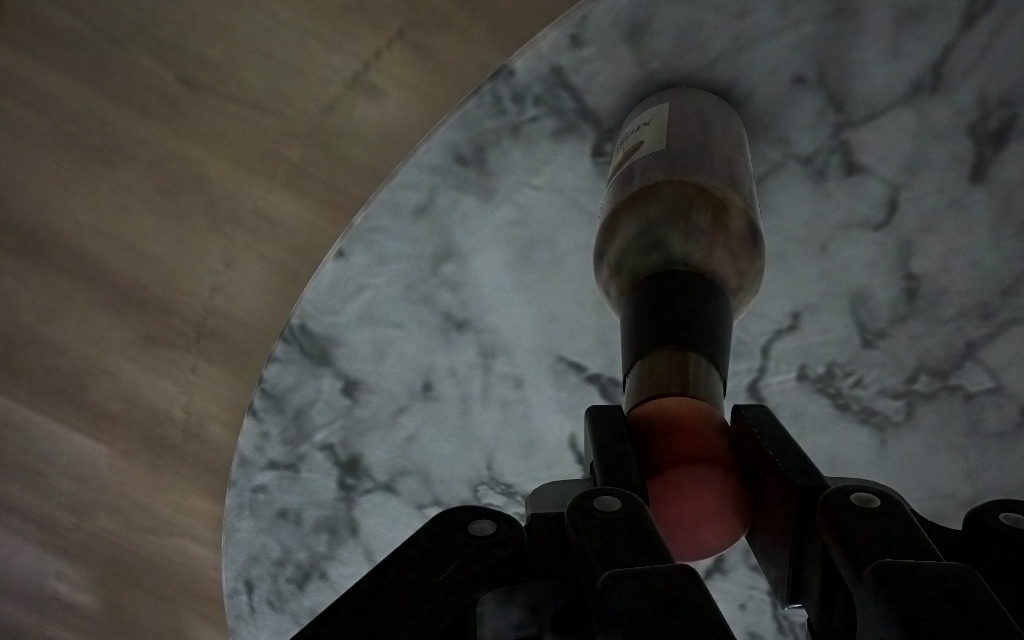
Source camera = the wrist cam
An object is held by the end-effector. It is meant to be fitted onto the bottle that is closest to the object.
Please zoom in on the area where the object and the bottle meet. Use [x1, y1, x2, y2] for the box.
[560, 330, 760, 530]
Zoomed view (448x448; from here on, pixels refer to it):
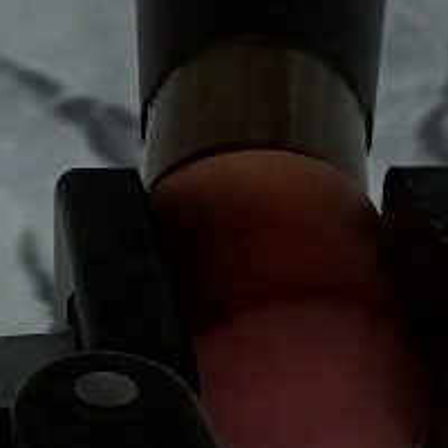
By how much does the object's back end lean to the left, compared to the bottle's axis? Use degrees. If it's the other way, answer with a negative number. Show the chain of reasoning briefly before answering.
Leading end at [247, 265]
10 mm back along its center line: [265, 337]
If it were straight, that would be at [244, 340]
The difference has a component of 21.1 px to the right
At about 12.0 px/mm, that's 21.1 / 12.0 = 1.8 mm
Its back end leans asin(1.8 / 10) = 10° that way, so its leading end points to the left
Answer: -10
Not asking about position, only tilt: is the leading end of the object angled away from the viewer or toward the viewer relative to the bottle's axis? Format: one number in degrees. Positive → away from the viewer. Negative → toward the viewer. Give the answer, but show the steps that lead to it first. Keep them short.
Leading end at [247, 265]
10 mm back along its center line: [265, 337]
If it were straight, that would be at [244, 340]
The difference has a component of 3.2 px toward the viewer
At about 8.99 px/mm, that's 3.2 / 8.99 = 0.4 mm
Its back end leans asin(0.4 / 10) = 2° that way, so its leading end points away from the viewer
Answer: 2
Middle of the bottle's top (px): [251, 236]
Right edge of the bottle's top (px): [372, 243]
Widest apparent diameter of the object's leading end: 282 px
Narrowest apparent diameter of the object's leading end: 222 px
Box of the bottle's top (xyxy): [135, 142, 370, 326]
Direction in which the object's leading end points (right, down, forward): [0.01, -0.47, 0.88]
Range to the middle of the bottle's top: 17.7 cm
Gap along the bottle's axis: 4.3 mm
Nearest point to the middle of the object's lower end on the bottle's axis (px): [251, 266]
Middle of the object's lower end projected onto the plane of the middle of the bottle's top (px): [248, 235]
